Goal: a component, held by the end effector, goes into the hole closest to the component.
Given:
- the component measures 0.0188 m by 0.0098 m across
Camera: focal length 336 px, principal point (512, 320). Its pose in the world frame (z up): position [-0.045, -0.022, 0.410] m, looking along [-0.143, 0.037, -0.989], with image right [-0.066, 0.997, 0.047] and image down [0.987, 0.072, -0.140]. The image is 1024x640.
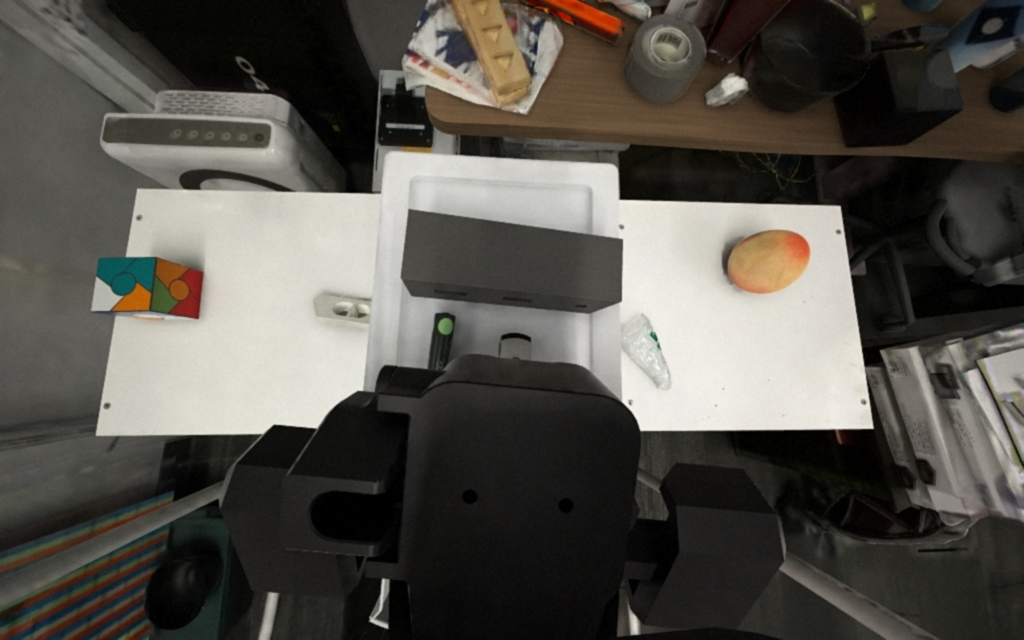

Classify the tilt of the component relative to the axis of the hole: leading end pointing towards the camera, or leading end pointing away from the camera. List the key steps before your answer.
If it were straight, the component would be seen about 84° from end-on
It's seen about 79° from end-on
Its rear end leans 84 - 79 = 5° towards the camera, so its leading end points away from the camera
Answer: Away

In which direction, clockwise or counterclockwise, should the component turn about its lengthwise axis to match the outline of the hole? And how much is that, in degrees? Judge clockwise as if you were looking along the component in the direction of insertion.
2° clockwise

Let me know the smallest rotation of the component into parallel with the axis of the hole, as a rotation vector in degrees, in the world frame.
[0, 5, 0]

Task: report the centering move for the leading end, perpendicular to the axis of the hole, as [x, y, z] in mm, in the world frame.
[0.0, -0.1, -1.6]

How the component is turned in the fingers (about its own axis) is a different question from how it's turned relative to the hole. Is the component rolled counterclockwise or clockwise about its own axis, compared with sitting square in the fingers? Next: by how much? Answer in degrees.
6° clockwise

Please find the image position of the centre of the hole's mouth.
(517, 299)

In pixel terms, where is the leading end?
(515, 334)

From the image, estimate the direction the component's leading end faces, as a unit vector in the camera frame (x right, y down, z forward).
[0.05, -0.97, 0.24]

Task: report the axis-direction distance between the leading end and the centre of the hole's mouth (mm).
22.0

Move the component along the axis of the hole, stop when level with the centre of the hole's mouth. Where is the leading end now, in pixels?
(518, 299)

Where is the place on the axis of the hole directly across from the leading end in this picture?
(515, 334)
